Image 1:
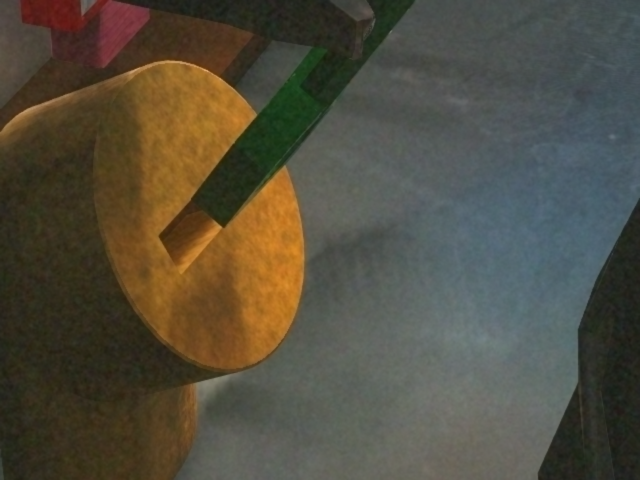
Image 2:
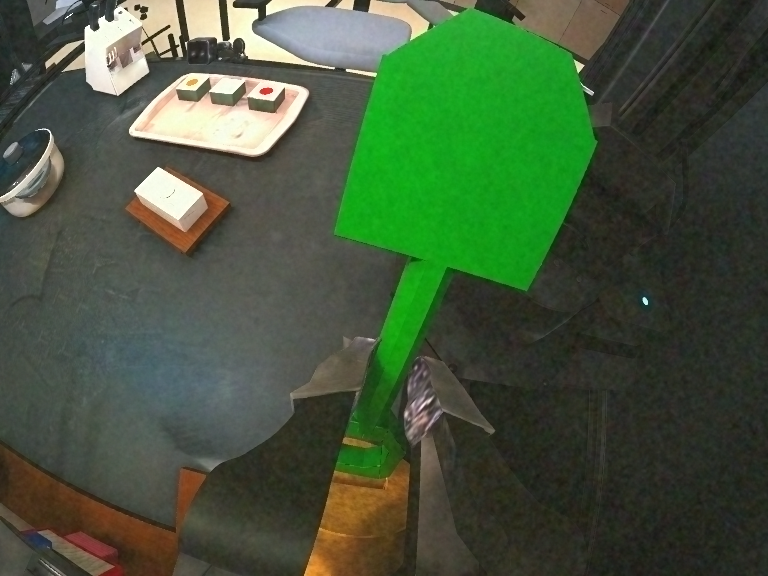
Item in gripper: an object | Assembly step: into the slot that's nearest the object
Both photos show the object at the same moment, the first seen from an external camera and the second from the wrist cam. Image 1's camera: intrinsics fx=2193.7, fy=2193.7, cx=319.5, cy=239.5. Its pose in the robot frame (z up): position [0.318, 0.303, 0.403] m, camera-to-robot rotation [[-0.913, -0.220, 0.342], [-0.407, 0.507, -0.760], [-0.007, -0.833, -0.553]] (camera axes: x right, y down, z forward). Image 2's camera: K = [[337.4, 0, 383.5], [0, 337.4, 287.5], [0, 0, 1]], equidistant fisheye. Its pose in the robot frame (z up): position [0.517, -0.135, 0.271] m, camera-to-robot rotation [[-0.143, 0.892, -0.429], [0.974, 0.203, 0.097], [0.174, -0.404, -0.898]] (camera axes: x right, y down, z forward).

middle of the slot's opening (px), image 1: (206, 214)
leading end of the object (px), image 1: (238, 182)
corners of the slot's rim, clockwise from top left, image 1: (230, 157), (251, 194), (180, 275), (158, 235)
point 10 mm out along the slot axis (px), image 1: (235, 205)
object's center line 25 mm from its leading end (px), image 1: (283, 125)
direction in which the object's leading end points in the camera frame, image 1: [-0.47, 0.55, 0.69]
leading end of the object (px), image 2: (346, 463)
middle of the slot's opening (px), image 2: (348, 477)
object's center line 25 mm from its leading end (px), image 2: (358, 437)
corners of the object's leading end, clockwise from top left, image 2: (312, 445), (383, 460), (381, 480), (308, 464)
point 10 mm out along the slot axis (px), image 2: (351, 462)
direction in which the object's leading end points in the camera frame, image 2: [-0.27, 0.82, 0.51]
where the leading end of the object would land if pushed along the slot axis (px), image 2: (342, 482)
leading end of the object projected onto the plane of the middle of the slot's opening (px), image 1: (202, 194)
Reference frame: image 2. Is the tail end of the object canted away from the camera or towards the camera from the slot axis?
towards
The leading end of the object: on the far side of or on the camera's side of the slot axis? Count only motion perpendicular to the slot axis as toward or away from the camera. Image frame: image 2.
camera's side
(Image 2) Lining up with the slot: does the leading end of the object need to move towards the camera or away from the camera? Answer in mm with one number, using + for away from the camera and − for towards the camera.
5.0
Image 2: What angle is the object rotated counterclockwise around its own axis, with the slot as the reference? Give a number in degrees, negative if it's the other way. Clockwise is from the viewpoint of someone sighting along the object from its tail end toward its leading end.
-1
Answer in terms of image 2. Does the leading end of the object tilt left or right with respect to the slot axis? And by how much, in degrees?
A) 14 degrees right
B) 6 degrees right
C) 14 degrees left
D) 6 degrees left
D
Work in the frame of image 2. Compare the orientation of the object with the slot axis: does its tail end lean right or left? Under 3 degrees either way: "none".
right
